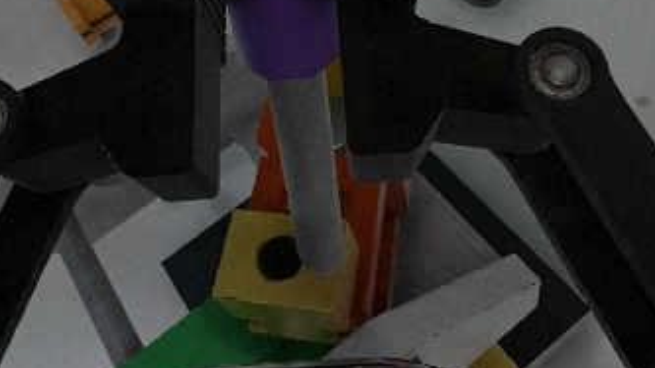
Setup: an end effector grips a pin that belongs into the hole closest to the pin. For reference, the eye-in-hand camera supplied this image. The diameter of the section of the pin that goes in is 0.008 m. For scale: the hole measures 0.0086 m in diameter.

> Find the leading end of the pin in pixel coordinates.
(323, 263)
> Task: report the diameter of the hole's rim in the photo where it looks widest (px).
47
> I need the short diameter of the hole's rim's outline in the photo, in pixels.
41
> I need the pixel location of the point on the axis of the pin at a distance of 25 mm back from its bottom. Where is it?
(310, 177)
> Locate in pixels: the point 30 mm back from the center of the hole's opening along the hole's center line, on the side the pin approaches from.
(233, 189)
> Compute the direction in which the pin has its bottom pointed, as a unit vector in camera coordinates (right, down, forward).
[0.09, 0.72, 0.68]
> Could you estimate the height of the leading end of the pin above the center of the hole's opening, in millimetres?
6.6
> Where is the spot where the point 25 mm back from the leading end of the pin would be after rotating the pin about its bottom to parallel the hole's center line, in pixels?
(290, 205)
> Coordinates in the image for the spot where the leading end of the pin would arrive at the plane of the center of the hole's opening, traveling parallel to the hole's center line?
(330, 276)
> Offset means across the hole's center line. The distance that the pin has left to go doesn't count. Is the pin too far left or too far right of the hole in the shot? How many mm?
Right, 9.9 mm
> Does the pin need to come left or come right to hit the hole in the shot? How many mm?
Left, 9.9 mm
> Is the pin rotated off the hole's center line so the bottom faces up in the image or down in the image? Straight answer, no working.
Down
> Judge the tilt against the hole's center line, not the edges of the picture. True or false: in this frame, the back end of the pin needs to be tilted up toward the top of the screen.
False
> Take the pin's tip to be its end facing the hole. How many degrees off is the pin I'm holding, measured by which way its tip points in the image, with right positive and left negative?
-6.8°
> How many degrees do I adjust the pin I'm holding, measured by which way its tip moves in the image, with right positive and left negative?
6.8°
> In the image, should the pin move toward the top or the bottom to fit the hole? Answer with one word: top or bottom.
top
